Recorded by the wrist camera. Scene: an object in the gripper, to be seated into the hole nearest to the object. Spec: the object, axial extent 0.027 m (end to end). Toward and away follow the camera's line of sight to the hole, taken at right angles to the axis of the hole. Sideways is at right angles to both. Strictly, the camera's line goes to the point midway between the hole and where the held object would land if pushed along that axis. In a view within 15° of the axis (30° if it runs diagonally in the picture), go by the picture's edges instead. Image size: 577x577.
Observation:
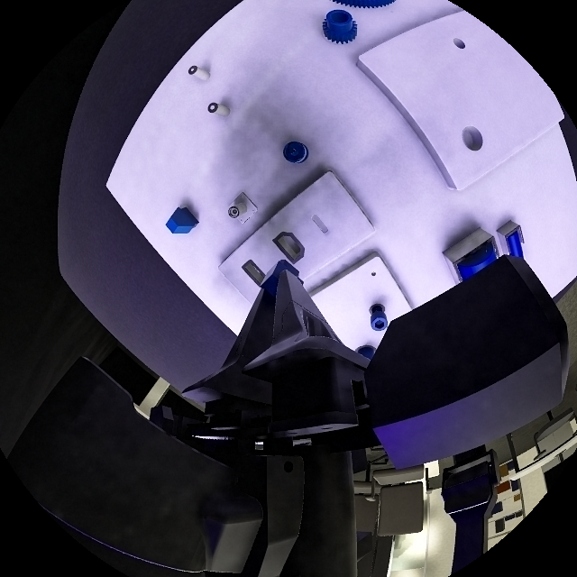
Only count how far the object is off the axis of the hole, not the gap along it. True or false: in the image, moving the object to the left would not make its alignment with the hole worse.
True
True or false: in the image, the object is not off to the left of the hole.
True
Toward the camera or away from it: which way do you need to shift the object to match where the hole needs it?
Toward
